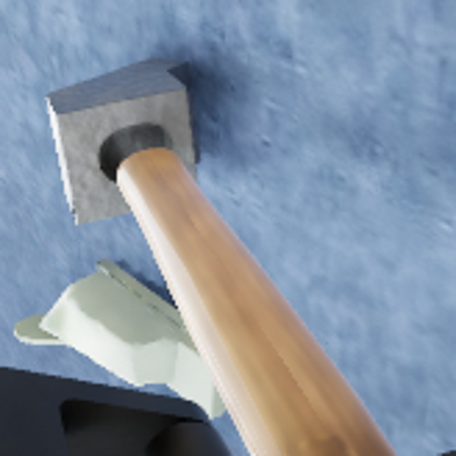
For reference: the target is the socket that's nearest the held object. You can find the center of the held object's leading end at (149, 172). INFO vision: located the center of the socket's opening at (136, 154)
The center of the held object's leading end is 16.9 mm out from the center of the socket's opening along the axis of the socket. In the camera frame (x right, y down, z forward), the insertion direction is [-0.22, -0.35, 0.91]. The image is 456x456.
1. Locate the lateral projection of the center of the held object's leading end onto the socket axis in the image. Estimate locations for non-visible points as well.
(145, 167)
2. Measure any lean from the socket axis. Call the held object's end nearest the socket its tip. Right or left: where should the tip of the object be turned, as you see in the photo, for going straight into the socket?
left
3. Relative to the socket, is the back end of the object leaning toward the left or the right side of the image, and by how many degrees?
Toward the left side, 2 degrees
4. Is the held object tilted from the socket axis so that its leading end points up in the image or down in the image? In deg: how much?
Down, 1°
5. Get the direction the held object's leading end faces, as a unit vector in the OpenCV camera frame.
[-0.18, -0.34, 0.92]
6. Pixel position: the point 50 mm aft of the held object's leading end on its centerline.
(178, 219)
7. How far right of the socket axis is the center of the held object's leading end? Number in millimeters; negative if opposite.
+1.4
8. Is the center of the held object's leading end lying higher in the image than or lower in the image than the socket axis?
Lower
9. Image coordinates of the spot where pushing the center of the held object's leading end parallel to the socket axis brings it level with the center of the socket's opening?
(140, 158)
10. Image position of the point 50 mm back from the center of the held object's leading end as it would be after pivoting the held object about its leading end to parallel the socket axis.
(183, 221)
